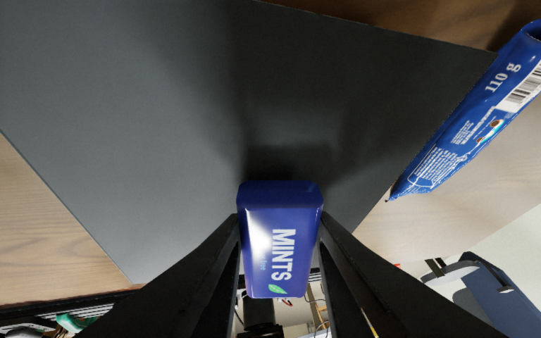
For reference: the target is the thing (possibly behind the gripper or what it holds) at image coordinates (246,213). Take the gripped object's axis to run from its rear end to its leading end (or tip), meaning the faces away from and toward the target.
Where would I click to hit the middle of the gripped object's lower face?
(276, 230)

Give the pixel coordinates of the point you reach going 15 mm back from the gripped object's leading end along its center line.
(277, 251)

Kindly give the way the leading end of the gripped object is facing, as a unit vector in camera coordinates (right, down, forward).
[-0.01, -0.51, 0.86]

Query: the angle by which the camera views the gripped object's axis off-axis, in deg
48.8°

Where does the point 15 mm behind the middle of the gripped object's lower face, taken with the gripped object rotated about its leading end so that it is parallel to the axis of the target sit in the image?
(281, 254)

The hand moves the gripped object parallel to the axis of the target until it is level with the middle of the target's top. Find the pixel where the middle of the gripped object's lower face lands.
(274, 216)

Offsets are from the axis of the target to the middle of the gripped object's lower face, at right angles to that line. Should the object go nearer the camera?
Yes

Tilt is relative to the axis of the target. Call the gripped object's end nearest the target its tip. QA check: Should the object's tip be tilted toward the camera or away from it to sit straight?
The tip should be tilted 11.6° toward the camera.

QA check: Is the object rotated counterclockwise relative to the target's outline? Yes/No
Yes

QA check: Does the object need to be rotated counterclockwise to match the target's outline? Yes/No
No

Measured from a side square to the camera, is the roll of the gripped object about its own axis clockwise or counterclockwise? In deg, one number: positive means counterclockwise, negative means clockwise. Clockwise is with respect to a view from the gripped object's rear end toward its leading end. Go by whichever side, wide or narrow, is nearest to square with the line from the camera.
-3.2

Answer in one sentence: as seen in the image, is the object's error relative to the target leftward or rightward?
Its error is rightward.

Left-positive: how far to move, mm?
17.3 mm

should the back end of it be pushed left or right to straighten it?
right

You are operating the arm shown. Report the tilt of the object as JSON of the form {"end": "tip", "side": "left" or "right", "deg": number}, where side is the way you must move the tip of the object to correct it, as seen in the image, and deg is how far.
{"end": "tip", "side": "left", "deg": 6.9}

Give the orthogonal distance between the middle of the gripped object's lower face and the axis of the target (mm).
19.1 mm
